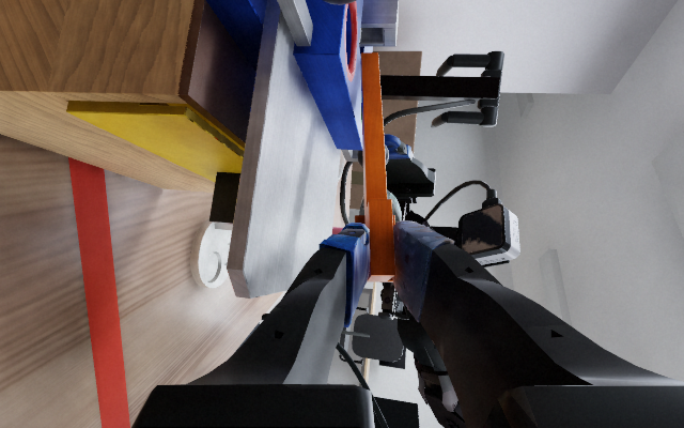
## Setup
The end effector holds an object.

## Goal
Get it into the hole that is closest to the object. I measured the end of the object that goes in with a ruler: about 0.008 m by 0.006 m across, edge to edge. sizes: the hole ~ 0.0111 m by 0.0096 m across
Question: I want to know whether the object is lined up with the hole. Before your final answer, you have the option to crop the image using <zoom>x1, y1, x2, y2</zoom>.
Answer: <zoom>290, 0, 430, 140</zoom>
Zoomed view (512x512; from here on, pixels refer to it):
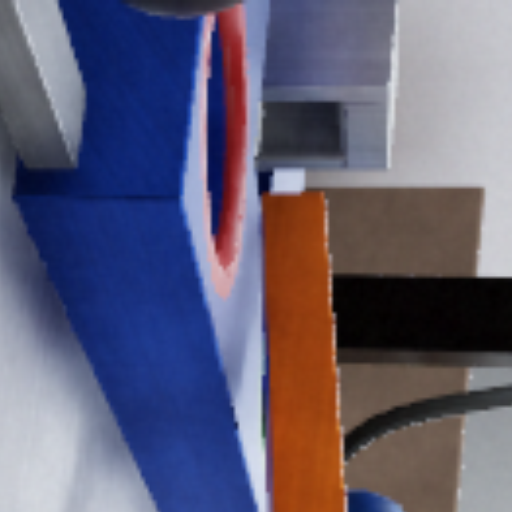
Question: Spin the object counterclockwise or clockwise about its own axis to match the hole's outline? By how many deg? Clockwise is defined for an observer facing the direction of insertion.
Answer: counterclockwise, 7.9°
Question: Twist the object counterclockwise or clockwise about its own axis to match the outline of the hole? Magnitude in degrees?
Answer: counterclockwise, 7.9°
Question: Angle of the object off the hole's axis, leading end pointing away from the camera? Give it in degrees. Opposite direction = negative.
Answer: 8.7
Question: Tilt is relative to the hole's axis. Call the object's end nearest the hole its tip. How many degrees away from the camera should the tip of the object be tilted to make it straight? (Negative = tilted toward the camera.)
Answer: -8.7°
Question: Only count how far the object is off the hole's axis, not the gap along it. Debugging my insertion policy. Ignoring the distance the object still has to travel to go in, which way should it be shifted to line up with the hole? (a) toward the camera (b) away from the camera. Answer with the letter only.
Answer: b
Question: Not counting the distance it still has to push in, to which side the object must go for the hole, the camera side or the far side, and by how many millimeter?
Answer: To the far side, 1.7 mm.
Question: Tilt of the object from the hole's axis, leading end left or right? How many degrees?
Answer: left, 6.2°
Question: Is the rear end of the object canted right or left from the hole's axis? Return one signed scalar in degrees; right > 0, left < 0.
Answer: 6.2
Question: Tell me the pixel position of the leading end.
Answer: (291, 205)
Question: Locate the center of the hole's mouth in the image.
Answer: (296, 130)
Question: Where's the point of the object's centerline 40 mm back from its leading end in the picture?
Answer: (301, 479)
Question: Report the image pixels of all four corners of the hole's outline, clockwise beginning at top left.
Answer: (250, 104), (339, 103), (341, 155), (257, 155)
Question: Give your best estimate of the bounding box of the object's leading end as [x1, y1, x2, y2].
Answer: [259, 189, 324, 220]
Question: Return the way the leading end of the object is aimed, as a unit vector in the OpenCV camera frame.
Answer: [0.00, -0.96, 0.29]
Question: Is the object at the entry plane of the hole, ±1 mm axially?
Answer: no
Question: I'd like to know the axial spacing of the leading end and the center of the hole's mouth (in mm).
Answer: 11.8 mm
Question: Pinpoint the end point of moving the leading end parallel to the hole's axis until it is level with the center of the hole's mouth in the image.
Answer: (299, 121)
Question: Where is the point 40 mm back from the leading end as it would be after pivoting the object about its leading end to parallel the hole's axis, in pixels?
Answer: (262, 501)
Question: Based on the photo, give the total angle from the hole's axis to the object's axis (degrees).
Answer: 10.7°
